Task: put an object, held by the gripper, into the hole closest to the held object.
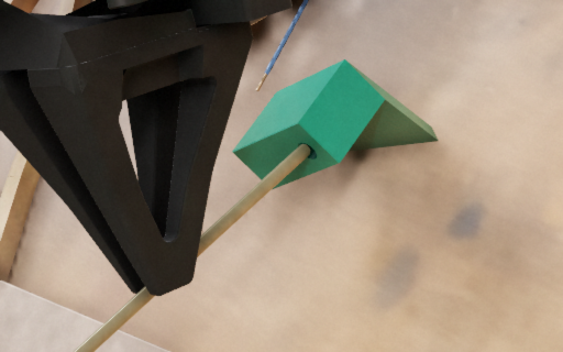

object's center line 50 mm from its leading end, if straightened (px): (220, 266)

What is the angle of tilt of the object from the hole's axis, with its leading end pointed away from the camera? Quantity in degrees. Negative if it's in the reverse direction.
7

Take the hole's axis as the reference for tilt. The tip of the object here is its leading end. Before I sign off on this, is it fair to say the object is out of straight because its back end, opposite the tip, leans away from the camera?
No

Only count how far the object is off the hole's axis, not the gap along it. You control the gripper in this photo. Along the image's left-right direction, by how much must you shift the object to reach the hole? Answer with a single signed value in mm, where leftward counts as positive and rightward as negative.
-1 mm

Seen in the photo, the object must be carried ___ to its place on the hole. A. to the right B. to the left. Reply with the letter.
A
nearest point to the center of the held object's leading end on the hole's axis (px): (306, 152)
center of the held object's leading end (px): (306, 148)

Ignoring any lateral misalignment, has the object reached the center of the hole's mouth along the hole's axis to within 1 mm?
yes
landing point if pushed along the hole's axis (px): (307, 147)
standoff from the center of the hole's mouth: 0 mm
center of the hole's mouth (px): (307, 150)

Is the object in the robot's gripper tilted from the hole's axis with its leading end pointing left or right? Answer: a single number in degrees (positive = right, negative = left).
9

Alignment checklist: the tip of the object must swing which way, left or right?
left
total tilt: 12 degrees
